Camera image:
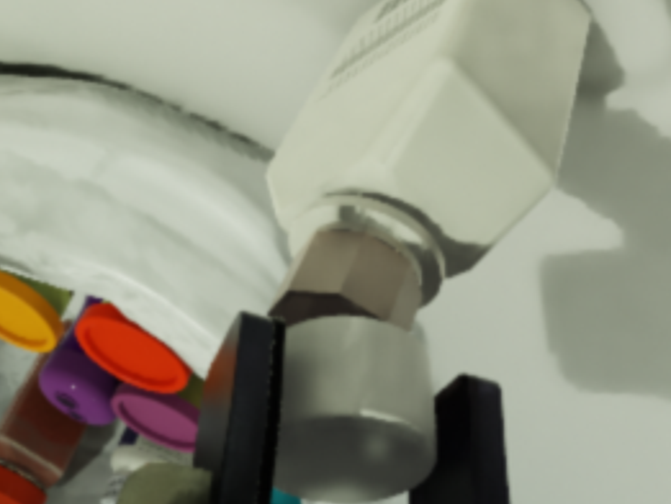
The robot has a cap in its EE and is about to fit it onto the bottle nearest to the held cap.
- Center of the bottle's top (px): (332, 336)
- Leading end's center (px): (344, 373)
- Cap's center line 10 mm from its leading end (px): (343, 422)
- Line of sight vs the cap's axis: 54 degrees
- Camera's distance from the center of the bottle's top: 13.5 cm
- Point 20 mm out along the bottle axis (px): (292, 432)
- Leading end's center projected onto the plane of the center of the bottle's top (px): (355, 344)
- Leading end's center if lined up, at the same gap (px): (320, 364)

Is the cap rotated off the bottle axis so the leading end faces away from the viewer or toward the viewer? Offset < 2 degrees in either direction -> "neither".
Away

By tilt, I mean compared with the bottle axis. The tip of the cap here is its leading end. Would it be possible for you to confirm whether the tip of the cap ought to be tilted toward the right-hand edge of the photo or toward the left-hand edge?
It ought to be tilted toward the right-hand edge.

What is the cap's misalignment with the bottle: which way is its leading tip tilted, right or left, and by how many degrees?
Left, 17 degrees
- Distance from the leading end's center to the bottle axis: 4.3 mm
